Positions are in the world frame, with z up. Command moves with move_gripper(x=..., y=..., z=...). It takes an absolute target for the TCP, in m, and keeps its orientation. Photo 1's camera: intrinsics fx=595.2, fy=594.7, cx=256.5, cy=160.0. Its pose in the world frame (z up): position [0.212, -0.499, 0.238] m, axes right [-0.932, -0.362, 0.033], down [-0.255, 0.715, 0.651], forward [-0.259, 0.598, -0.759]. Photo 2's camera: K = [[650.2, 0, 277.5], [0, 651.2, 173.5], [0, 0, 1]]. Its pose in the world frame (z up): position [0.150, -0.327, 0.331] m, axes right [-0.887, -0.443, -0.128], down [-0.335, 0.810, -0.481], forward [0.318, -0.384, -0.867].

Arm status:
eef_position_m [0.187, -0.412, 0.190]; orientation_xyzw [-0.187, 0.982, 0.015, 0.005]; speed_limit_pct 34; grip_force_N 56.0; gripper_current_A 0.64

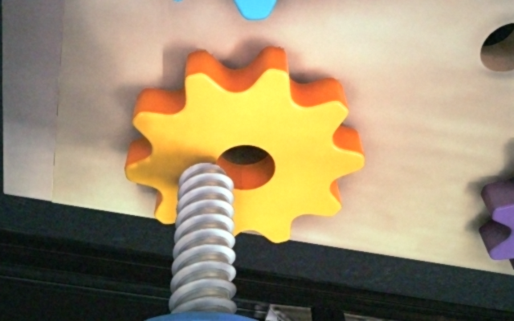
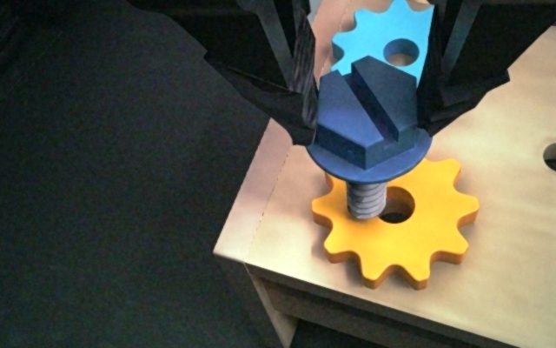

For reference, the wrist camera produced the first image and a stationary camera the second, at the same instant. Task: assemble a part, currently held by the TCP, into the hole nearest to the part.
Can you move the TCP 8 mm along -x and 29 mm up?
move_gripper(x=0.179, y=-0.412, z=0.219)

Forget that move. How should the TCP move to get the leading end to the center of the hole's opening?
move_gripper(x=0.179, y=-0.417, z=0.188)

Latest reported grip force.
56.0 N
